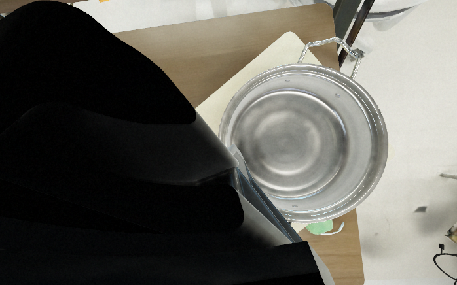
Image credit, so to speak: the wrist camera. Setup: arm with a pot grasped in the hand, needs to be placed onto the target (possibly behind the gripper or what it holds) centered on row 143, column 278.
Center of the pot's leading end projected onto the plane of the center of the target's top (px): (278, 142)
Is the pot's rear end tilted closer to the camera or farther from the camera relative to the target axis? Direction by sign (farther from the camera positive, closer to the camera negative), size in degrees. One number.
-7
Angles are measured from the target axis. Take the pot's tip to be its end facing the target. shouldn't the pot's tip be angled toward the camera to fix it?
yes
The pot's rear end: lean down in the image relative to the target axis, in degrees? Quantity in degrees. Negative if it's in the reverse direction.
-3
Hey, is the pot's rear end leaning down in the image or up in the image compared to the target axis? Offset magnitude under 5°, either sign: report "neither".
neither
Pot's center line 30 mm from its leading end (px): (296, 140)
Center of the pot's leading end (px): (285, 142)
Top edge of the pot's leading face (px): (287, 91)
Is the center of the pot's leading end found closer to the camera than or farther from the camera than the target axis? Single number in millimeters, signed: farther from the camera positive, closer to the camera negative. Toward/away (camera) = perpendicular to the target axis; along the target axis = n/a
0.1
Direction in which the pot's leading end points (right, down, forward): [0.16, 0.06, 0.99]
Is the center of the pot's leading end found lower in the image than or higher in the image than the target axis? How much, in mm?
Higher, 0.8 mm
